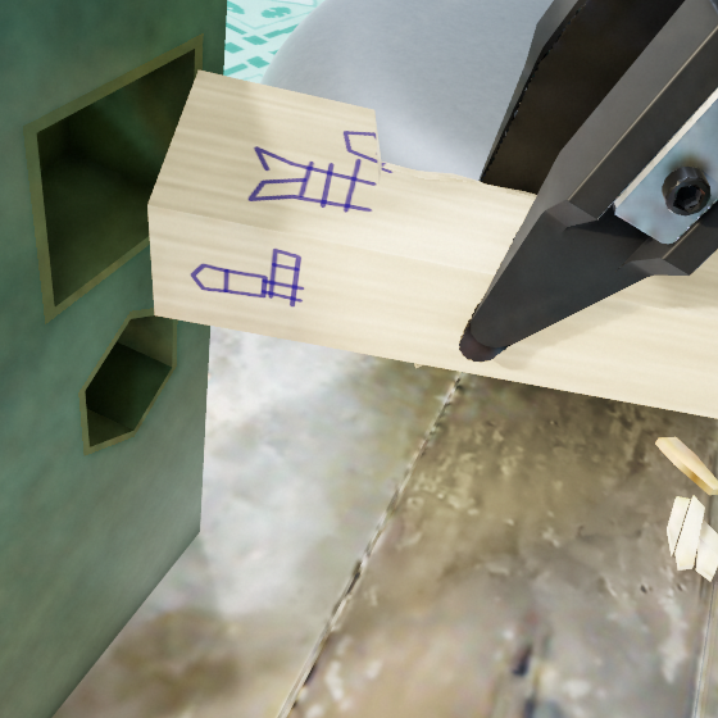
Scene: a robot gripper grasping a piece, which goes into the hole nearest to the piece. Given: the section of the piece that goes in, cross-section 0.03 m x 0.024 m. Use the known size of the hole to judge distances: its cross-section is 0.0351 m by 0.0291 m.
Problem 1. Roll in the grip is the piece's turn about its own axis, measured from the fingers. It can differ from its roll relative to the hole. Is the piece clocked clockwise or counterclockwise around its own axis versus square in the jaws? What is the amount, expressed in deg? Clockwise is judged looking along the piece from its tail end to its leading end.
counterclockwise, 11°

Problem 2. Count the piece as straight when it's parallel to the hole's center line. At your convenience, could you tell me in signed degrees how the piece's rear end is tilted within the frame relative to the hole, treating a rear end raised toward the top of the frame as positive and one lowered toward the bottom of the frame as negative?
+12°

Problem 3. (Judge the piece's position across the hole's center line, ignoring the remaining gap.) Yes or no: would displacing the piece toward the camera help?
Yes

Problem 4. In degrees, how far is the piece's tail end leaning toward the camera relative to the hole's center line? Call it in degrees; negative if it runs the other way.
-17

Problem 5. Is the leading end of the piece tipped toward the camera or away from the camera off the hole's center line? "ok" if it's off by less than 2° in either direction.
toward

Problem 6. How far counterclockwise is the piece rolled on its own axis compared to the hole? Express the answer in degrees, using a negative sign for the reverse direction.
11

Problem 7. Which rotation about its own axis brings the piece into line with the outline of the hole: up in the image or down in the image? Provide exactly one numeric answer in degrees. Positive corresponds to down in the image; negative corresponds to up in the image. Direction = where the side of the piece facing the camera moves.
-11
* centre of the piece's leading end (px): (176, 193)
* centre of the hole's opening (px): (126, 174)
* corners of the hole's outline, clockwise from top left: (36, 133), (194, 48), (190, 204), (54, 307)
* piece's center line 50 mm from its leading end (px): (489, 257)
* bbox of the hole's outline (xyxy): [36, 48, 194, 307]
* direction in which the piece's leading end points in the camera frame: [-0.97, -0.18, -0.16]
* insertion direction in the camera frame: [-0.91, -0.40, 0.12]
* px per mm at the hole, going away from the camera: 3.6
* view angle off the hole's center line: 60°
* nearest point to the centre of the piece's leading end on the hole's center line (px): (167, 192)
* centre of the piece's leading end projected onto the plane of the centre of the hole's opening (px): (135, 175)
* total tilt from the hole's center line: 21°
